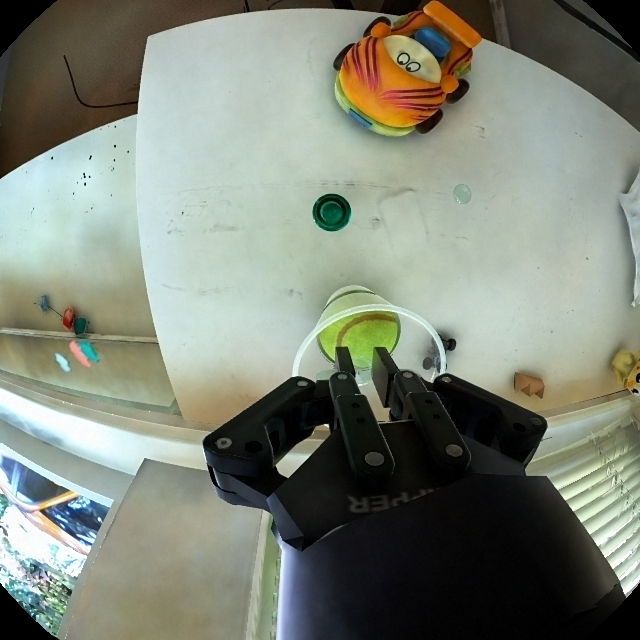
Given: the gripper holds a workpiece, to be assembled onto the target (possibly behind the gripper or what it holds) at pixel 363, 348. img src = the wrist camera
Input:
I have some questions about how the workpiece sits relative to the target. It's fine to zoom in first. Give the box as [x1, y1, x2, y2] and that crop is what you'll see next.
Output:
[290, 310, 390, 410]
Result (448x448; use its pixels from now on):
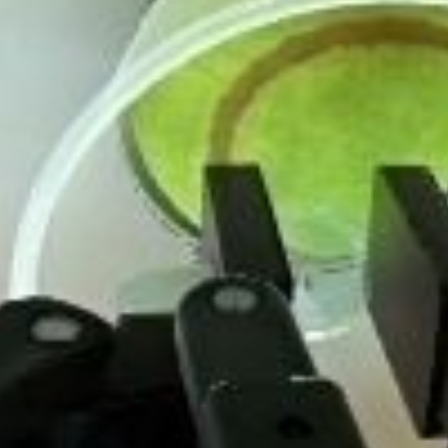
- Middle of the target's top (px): [329, 172]
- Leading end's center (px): [304, 265]
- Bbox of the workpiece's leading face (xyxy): [234, 201, 373, 325]
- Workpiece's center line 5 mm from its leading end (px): [309, 282]
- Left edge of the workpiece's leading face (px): [236, 283]
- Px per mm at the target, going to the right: 6.2
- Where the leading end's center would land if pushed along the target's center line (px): [284, 167]
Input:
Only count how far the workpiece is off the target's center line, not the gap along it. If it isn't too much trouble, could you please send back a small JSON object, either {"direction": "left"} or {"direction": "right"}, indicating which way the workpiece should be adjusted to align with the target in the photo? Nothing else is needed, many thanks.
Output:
{"direction": "right"}
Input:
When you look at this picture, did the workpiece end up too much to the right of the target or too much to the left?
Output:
left
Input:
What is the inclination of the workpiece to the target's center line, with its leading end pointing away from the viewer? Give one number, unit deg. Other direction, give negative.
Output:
5
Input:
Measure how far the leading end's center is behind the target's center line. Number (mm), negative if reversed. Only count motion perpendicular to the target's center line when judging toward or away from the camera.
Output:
-3.1
